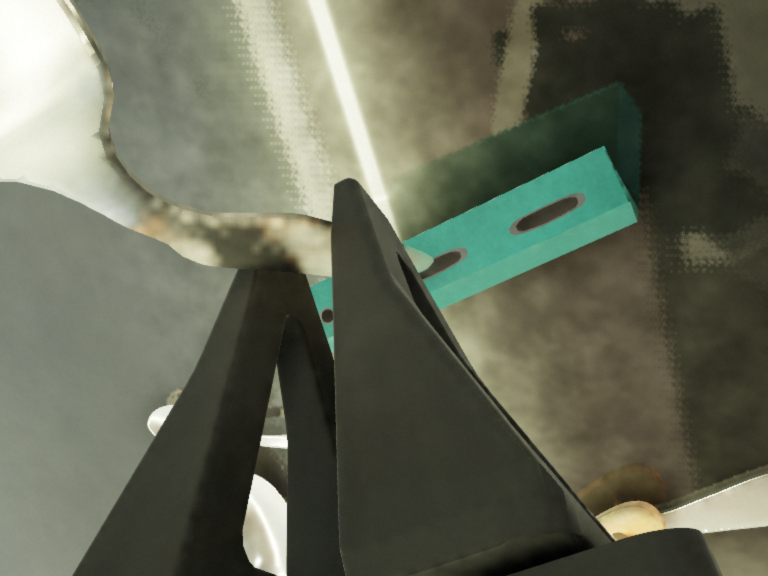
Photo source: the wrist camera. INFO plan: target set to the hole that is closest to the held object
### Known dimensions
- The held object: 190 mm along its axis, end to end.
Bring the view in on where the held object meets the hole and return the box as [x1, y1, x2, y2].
[380, 240, 490, 350]
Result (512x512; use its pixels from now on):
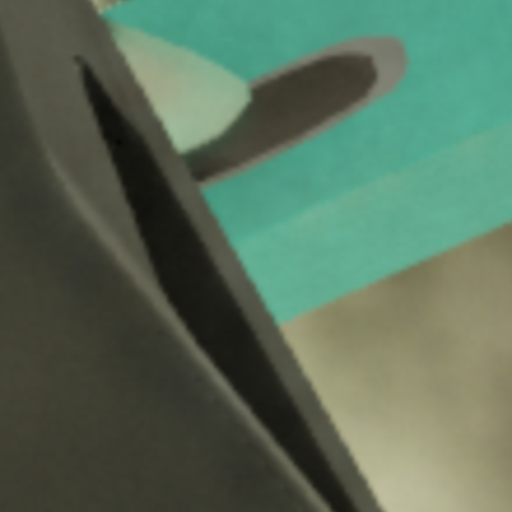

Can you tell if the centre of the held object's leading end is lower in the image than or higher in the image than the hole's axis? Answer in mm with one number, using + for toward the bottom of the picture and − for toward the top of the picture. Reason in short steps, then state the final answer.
Leading end at (176, 145), hole at (244, 128)
Gap along the axis ≈ 10.0 mm
Pushed straight in, it lands at (231, 158)
Its miss has a component of 32.6 px toward the bottom of the picture
Scale that way ≈ 18.58 px/mm
Offset = 32.6 / 18.58 = 1.8 mm
Answer: 1.8

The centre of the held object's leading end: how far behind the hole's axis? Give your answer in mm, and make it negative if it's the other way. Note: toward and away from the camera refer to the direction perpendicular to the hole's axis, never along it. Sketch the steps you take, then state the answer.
Leading end at (176, 145), hole at (244, 128)
Gap along the axis ≈ 10.0 mm
Pushed straight in, it lands at (231, 158)
Its miss has a component of 4.5 px away from the viewer
Scale that way ≈ 17.79 px/mm
Offset = 4.5 / 17.79 = 0.3 mm
Answer: 0.3

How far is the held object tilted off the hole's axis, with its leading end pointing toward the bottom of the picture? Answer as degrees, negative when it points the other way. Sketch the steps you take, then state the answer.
Leading end at (176, 145)
10 mm back along its center line: (116, 130)
If it were straight, that would be at (115, 131)
The difference has a component of 1.2 px toward the top of the picture
At about 20.46 px/mm, that's 1.2 / 20.46 = 0.1 mm
Its rear end leans asin(0.1 / 10) = 1° that way, so its leading end points toward the bottom of the picture
Answer: 1
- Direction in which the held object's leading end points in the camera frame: [0.33, 0.05, 0.94]
